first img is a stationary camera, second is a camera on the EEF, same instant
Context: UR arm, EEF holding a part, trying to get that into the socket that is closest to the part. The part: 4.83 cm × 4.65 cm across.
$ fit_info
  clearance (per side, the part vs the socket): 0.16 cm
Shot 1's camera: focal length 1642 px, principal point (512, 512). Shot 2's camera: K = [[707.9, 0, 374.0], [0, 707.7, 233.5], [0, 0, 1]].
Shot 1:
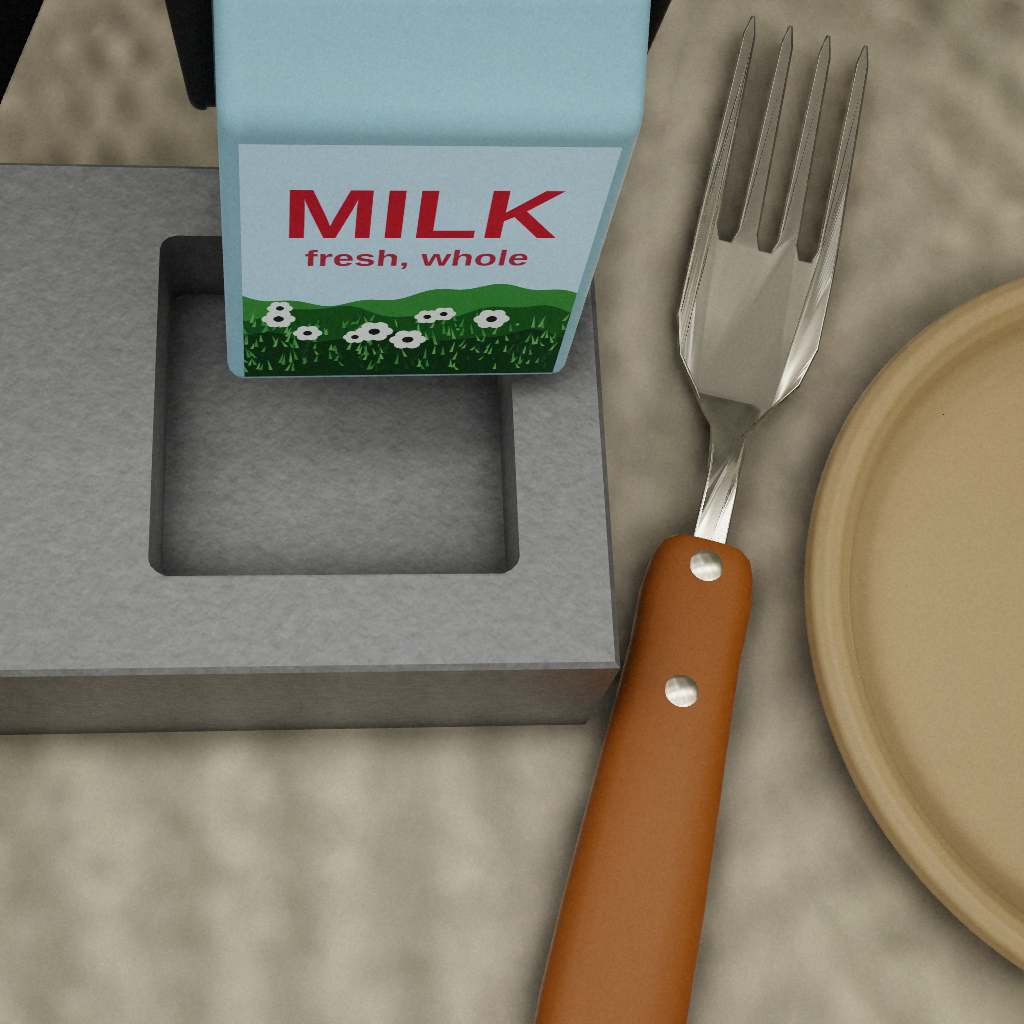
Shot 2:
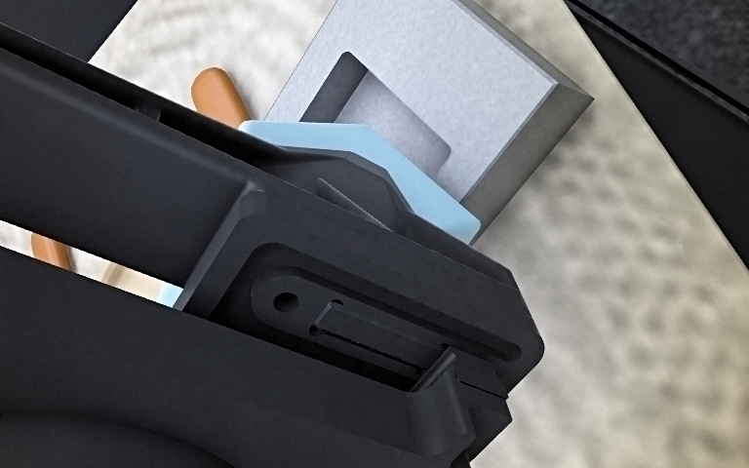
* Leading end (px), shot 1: (388, 234)
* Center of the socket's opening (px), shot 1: (335, 399)
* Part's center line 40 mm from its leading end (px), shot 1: (410, 45)
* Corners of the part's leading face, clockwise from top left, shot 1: (222, 98), (531, 102), (564, 377), (229, 382)
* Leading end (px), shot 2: (383, 231)
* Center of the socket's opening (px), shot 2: (353, 160)
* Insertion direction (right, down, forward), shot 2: [0.55, -0.03, 0.83]
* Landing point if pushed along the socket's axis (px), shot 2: (388, 231)
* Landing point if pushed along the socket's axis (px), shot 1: (388, 245)

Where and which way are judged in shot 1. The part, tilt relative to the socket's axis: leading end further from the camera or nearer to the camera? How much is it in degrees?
Nearer, 5 degrees

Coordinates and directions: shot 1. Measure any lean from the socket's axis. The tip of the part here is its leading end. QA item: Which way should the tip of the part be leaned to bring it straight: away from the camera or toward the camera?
The tip should be leaned 5° away from the camera.

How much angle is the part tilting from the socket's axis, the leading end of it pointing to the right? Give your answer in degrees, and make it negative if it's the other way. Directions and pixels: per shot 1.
-2

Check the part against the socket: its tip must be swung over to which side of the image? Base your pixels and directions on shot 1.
Right

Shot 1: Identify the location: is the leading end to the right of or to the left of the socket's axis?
Right

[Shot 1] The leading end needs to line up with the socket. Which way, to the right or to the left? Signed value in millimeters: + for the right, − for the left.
-6.7

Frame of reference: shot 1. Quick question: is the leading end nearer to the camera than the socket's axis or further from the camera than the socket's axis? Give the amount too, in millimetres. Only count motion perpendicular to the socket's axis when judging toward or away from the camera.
Further, 25.0 mm

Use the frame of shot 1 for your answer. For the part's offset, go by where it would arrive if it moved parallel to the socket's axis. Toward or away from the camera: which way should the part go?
Toward the camera

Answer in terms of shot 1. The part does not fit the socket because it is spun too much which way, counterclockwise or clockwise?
counterclockwise

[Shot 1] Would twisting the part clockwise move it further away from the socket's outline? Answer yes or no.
No

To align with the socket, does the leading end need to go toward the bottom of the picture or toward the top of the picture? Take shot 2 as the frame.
Up

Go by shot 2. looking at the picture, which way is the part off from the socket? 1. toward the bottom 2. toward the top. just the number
1
